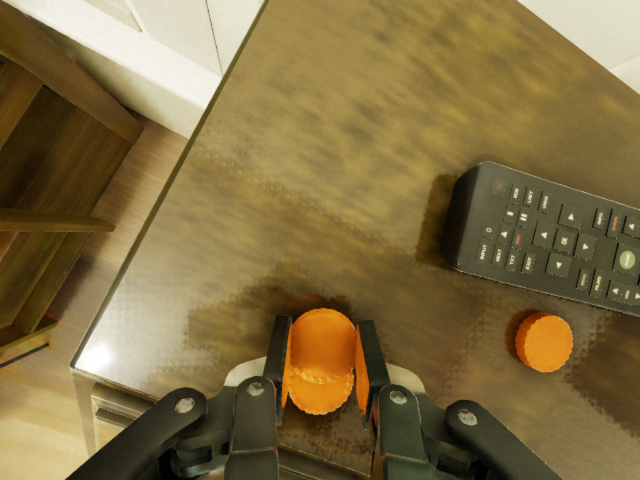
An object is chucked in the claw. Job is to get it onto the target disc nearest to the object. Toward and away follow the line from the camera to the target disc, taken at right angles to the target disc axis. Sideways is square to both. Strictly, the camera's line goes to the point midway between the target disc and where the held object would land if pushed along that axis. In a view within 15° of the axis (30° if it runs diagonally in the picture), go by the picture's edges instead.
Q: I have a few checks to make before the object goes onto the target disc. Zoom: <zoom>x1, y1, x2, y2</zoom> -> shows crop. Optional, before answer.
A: <zoom>210, 200, 480, 470</zoom>
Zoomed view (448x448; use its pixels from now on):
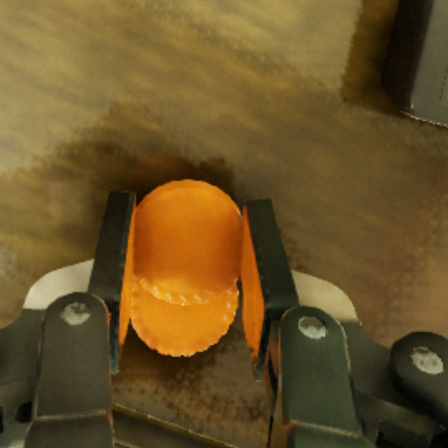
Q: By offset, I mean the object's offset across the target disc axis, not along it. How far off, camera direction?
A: 20 mm too close to the camera.
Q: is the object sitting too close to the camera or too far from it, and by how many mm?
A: too close to the camera, 20 mm
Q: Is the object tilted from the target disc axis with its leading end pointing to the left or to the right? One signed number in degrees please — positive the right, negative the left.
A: +11
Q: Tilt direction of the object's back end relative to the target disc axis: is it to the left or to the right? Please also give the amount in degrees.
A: 11° left
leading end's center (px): [187, 236]
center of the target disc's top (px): [185, 302]
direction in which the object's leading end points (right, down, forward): [0.00, -0.09, 1.00]
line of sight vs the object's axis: 23°
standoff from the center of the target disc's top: 6 mm
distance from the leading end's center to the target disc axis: 21 mm
